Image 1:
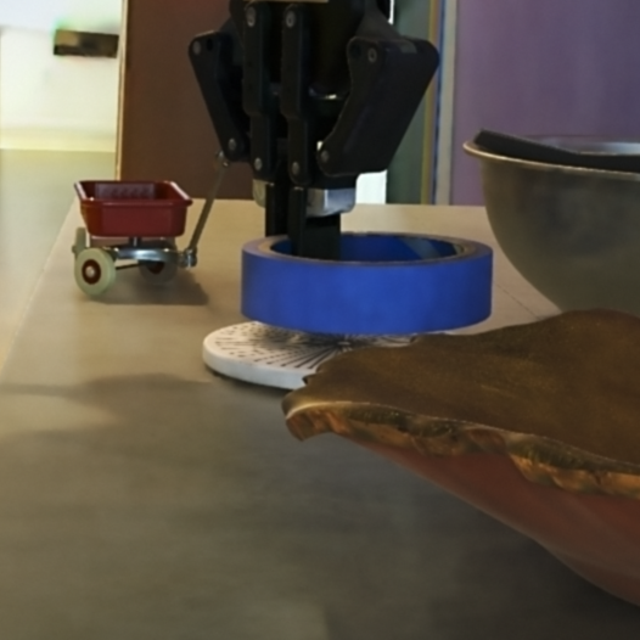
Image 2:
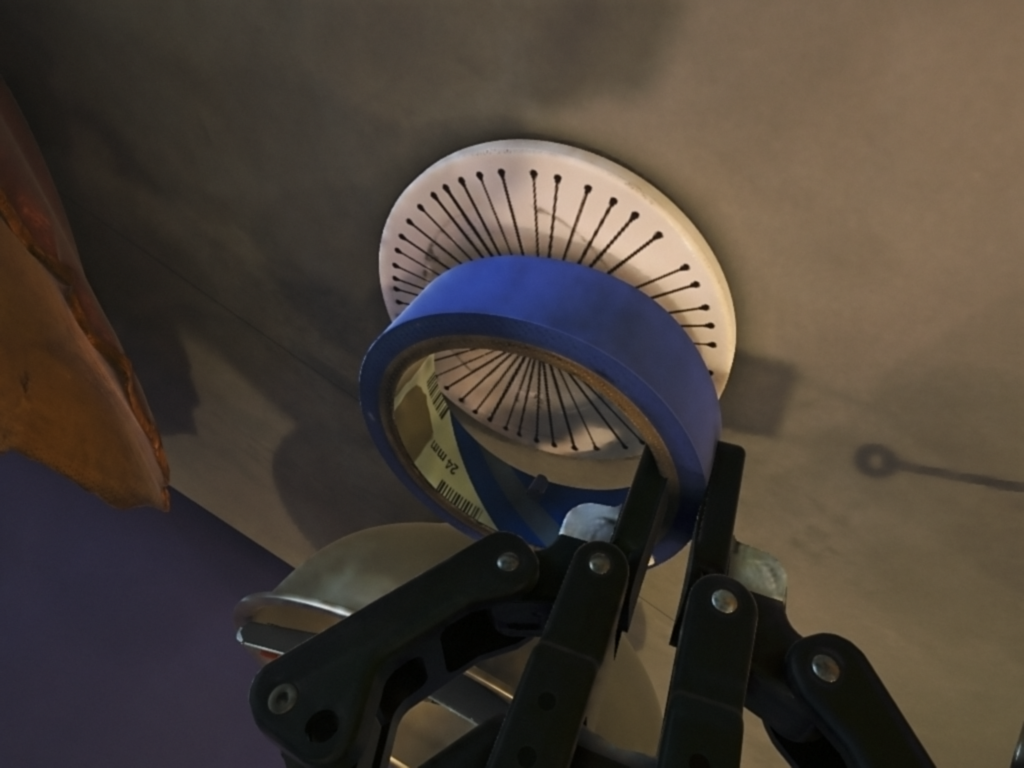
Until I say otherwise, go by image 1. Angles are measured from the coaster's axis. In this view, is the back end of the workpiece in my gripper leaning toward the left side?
Yes
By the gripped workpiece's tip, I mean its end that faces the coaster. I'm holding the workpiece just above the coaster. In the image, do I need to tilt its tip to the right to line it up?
No
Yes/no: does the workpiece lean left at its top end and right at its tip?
yes
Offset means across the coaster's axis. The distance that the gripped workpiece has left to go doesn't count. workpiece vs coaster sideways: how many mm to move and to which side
8 mm, left
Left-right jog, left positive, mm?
8 mm
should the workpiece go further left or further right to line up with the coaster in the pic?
further left
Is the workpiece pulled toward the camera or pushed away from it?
pushed
